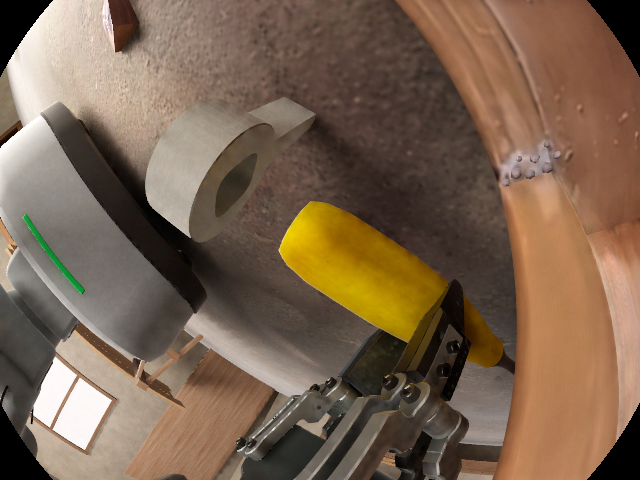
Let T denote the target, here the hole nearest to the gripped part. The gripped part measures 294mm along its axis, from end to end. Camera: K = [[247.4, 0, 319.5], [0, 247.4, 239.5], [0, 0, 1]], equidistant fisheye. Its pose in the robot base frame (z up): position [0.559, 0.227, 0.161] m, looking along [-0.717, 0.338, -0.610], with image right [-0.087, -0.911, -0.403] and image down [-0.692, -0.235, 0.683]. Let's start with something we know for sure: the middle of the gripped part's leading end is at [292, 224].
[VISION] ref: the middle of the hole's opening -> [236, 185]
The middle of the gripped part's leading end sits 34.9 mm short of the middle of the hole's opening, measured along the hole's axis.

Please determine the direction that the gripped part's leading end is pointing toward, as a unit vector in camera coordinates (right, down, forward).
[-0.84, -0.54, -0.06]
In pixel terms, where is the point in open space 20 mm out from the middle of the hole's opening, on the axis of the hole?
[269, 206]
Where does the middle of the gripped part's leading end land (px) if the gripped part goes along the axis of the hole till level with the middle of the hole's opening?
[229, 183]
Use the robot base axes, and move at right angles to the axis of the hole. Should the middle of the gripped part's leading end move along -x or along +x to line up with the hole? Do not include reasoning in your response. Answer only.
-x
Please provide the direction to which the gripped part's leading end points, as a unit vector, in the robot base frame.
[0.49, 0.87, 0.00]
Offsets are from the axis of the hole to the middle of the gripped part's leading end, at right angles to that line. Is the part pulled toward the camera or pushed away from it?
pulled
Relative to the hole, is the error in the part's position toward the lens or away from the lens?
Toward the lens
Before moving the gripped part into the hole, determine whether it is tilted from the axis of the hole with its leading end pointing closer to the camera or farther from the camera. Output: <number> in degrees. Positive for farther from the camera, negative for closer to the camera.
0
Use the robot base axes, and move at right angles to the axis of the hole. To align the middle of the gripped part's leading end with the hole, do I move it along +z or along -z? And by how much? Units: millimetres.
-z, 7 mm
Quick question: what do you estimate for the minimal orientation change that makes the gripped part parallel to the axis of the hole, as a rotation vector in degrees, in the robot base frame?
[0, 0, 0]
